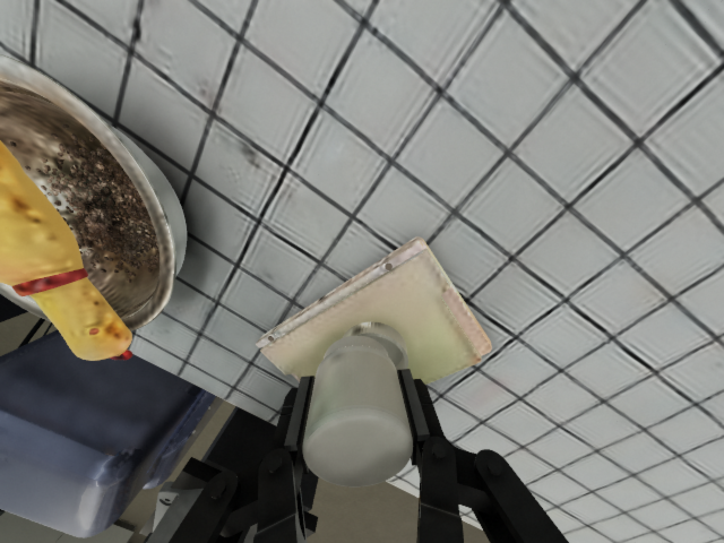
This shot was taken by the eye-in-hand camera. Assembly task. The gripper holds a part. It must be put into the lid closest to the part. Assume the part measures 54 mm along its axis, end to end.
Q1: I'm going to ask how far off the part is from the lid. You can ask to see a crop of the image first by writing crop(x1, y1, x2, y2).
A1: crop(240, 300, 470, 530)
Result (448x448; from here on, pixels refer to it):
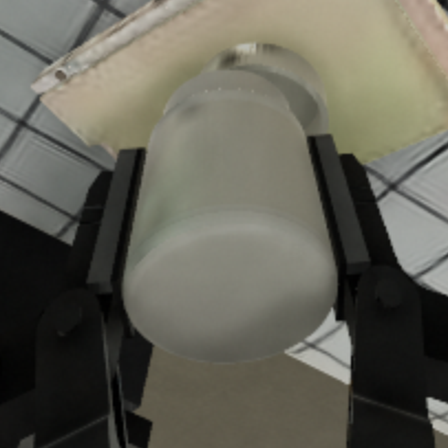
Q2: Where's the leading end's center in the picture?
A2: (227, 122)
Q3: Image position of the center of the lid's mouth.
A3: (258, 121)
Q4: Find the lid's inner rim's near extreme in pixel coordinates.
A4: (264, 70)
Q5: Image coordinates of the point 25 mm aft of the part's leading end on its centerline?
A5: (228, 188)
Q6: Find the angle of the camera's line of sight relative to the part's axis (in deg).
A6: 42
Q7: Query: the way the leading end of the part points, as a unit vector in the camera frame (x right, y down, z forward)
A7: [-0.04, -0.35, 0.93]
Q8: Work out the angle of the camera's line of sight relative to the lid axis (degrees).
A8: 44
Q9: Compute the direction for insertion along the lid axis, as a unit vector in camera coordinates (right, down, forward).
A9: [0.09, -0.38, 0.92]
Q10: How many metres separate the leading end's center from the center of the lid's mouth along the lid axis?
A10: 0.005 m
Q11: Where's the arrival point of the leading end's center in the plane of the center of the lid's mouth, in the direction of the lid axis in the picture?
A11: (228, 112)
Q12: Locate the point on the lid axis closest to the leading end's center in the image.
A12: (257, 132)
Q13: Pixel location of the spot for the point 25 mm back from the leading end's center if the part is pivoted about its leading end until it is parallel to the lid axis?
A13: (216, 189)
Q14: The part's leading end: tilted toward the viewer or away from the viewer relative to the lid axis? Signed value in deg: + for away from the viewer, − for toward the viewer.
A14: 2
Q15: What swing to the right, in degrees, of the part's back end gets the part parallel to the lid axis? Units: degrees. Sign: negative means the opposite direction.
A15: -7
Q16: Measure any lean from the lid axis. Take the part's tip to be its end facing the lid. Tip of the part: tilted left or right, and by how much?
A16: Left by 7°
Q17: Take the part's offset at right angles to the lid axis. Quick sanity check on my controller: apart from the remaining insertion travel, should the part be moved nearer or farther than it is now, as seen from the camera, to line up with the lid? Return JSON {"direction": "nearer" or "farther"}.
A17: {"direction": "farther"}
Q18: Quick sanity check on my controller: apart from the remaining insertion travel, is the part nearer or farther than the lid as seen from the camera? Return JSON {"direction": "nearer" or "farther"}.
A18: {"direction": "nearer"}
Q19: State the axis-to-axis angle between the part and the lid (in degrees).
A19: 8
